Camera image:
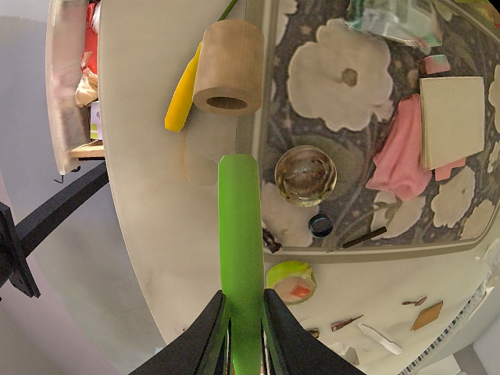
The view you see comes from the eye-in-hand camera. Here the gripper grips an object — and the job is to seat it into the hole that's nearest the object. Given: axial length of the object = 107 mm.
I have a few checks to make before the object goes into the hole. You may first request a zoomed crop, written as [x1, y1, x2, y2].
[120, 60, 380, 320]
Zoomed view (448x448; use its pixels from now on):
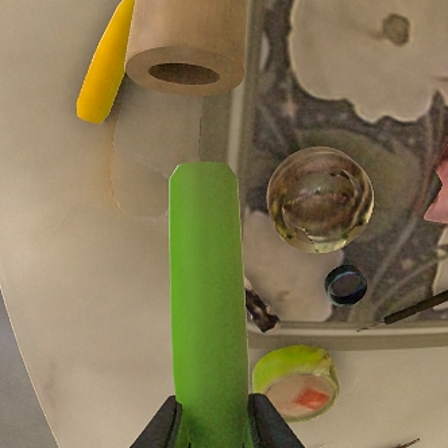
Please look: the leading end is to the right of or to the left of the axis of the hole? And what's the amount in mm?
6 mm right
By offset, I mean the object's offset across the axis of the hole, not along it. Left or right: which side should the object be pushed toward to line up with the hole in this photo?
left
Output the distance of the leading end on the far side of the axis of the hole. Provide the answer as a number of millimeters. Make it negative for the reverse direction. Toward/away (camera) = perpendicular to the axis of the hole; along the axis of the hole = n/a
-3
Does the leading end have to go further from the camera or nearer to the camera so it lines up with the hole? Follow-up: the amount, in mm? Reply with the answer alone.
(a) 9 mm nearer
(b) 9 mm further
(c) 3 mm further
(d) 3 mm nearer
c
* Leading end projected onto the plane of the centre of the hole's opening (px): (210, 71)
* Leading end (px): (203, 165)
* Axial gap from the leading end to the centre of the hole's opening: 24 mm
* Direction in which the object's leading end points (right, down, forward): [-0.04, -1.00, 0.07]
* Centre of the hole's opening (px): (184, 74)
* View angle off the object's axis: 78 degrees
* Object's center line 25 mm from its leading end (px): (207, 274)
